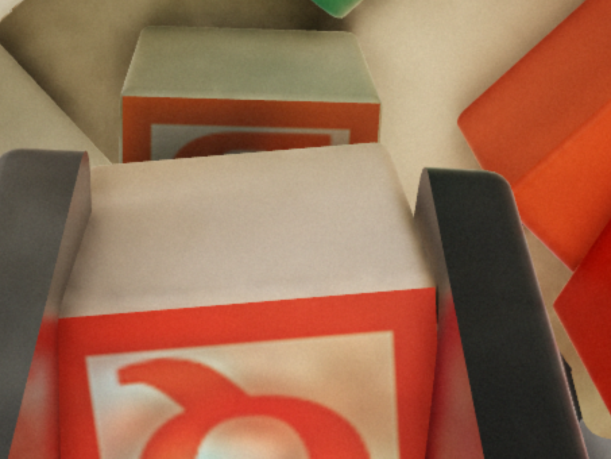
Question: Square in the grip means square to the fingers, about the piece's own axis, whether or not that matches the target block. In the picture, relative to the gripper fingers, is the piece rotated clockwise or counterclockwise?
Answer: It's rotated counterclockwise.

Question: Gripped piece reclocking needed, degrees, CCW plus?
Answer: -7.4°

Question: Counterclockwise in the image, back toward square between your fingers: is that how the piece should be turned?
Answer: No

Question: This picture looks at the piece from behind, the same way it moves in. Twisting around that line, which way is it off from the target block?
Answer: Counterclockwise.

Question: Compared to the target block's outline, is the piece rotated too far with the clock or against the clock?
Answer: against

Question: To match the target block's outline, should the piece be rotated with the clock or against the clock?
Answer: with
